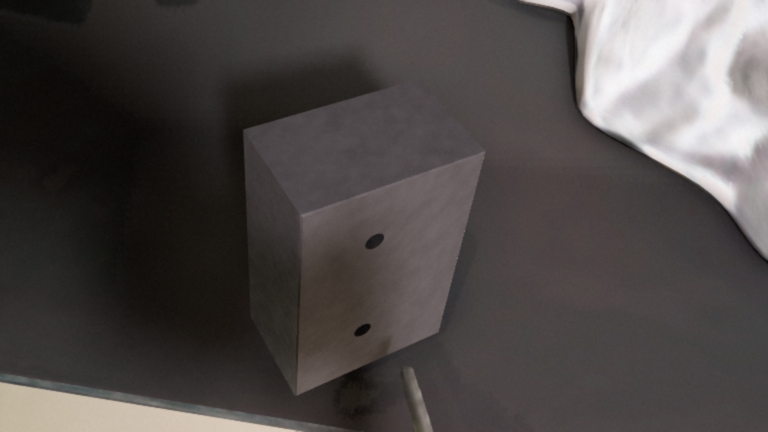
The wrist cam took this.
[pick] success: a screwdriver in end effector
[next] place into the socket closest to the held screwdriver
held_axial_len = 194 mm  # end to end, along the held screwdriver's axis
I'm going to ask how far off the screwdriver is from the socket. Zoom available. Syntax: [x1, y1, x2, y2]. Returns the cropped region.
[330, 272, 490, 432]
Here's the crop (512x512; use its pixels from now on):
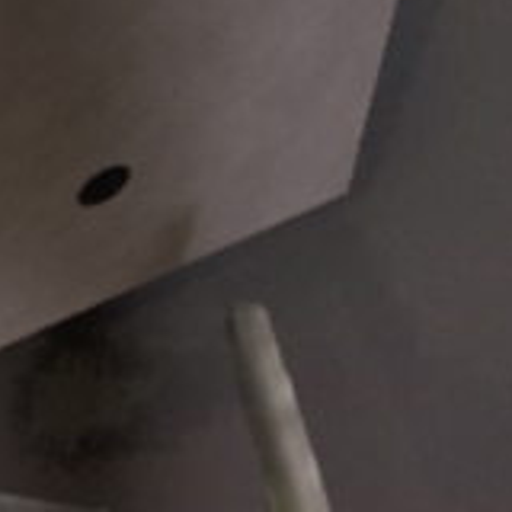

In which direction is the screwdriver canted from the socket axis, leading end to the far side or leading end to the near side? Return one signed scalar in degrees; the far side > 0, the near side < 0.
+24
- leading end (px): [241, 313]
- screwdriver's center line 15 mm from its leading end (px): [278, 431]
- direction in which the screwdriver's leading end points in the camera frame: [-0.18, -0.51, 0.84]
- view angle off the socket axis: 62 degrees
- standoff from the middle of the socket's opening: 18 mm
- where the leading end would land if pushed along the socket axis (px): [141, 164]
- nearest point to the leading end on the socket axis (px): [202, 336]
